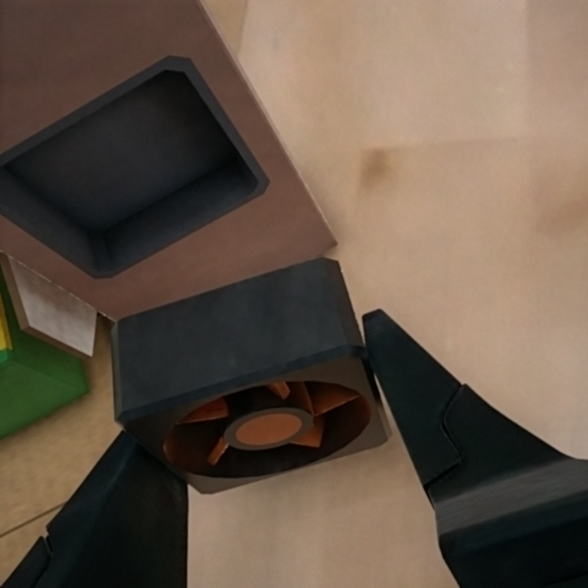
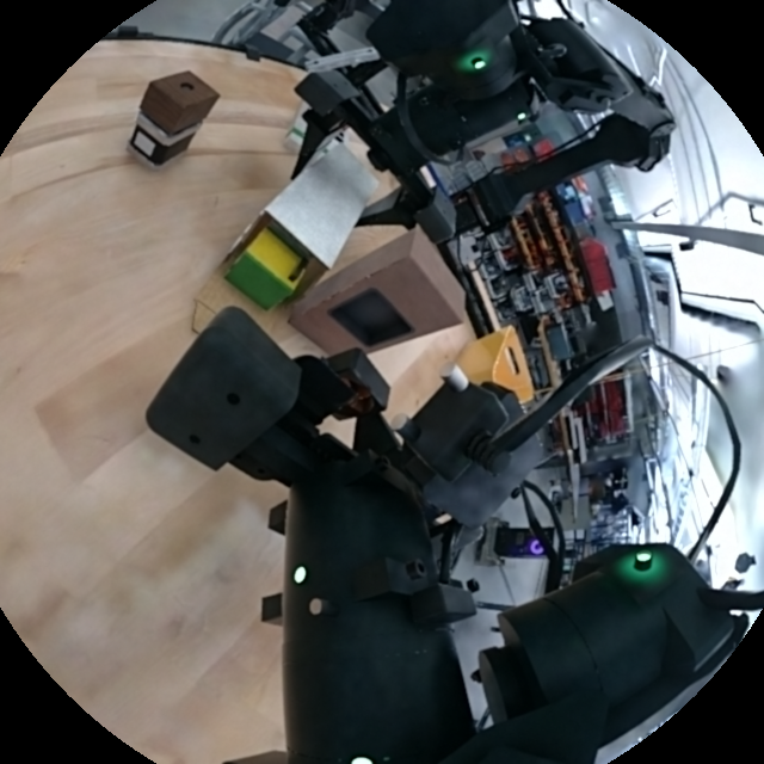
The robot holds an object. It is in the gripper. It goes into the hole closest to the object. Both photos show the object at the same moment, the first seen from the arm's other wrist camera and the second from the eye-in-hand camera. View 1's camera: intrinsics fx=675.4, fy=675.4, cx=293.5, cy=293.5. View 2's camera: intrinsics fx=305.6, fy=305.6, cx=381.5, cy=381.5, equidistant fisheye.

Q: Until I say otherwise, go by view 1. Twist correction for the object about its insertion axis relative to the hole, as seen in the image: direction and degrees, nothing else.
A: counterclockwise 7°
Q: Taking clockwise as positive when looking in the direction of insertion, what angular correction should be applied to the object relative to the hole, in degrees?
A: -7°
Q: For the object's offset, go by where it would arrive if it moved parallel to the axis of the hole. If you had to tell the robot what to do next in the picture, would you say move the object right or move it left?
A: I'd say move it left.
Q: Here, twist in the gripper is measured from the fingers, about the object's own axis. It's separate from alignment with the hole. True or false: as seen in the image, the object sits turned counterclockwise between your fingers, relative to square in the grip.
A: False
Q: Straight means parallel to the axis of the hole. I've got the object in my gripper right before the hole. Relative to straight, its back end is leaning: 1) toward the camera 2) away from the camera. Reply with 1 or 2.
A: 1
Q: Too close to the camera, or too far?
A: Too far.
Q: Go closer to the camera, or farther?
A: Closer.
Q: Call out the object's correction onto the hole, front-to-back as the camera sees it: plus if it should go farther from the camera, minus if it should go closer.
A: -10.6 mm
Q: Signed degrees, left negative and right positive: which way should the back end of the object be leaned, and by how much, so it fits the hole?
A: +10°
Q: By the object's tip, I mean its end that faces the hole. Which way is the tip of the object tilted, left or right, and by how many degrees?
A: Right, 10 degrees
